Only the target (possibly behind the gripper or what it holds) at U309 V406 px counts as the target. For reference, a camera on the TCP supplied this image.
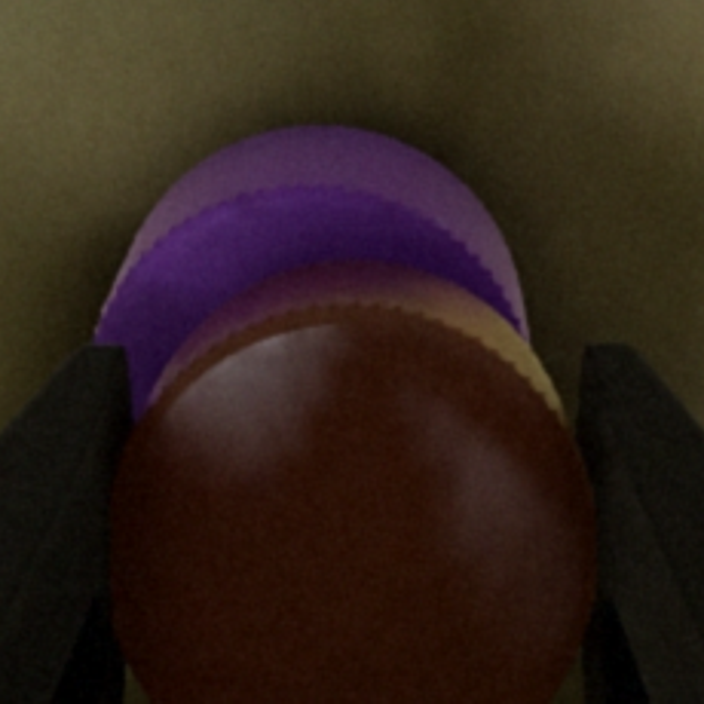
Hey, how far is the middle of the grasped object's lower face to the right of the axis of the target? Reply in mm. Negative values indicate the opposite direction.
4

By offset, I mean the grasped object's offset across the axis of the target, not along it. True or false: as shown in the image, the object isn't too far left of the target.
True

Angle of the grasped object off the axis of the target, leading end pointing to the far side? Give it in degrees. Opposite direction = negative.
10

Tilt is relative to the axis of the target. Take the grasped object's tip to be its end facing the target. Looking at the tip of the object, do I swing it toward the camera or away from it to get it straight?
Toward
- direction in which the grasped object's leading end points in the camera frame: [-0.01, 0.01, 1.00]
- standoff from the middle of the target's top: 3 mm
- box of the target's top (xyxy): [84, 189, 534, 614]
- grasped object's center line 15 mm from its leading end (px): [351, 547]

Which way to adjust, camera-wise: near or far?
Near.

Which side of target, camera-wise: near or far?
Far.
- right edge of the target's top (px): [535, 427]
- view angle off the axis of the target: 24°
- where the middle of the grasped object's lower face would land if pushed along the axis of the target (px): [355, 455]
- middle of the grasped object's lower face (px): [354, 476]
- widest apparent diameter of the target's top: 453 px
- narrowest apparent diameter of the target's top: 425 px
